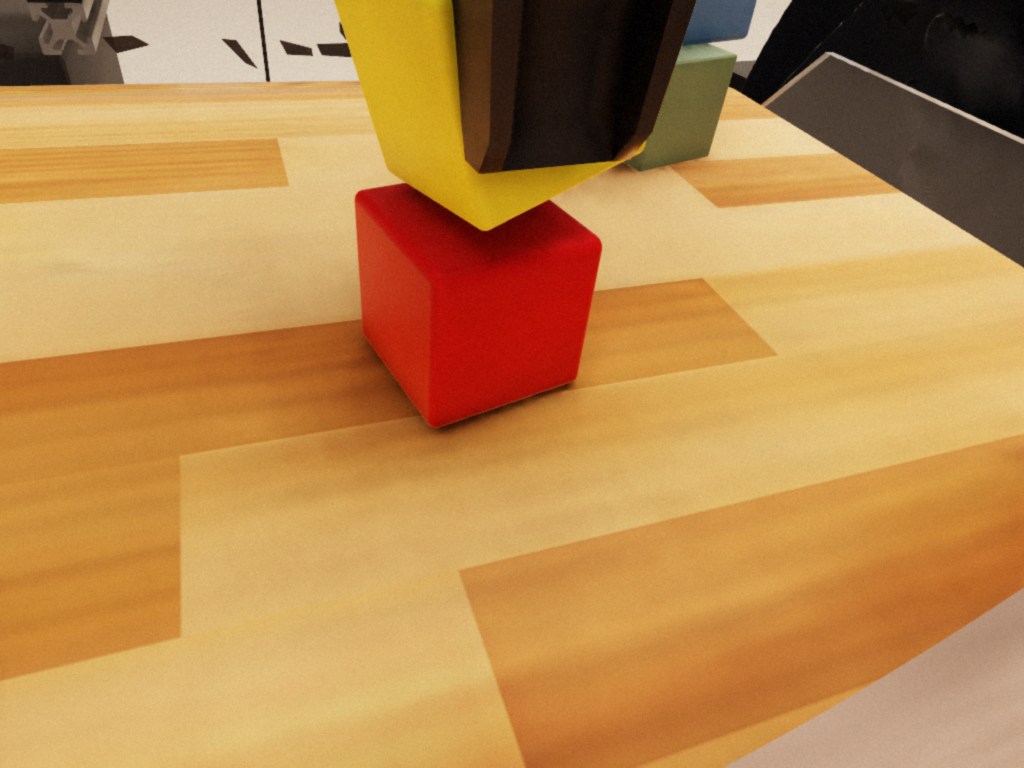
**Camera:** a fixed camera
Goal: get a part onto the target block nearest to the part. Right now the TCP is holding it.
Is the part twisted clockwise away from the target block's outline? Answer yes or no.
No
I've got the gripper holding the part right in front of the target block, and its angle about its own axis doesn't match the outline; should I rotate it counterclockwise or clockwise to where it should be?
Rotate it 3° clockwise.
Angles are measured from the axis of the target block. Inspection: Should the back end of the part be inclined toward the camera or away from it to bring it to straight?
The back end should be inclined 3° away from the camera.
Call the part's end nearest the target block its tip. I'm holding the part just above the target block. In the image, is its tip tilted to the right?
Yes
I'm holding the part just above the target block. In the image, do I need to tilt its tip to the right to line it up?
No
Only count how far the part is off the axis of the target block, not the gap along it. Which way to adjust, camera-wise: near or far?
Near.
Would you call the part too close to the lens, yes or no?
No
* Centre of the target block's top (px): x=476, y=212
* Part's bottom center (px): x=511, y=164
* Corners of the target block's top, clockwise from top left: x=350, y=187, x=507, y=162, x=607, y=238, x=435, y=279
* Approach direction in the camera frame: [-0.09, 0.76, 0.64]
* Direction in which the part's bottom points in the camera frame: [0.17, 0.73, 0.67]
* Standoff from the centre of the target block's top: 6.7 mm
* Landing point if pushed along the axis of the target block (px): x=507, y=204
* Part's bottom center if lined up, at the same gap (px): x=479, y=171
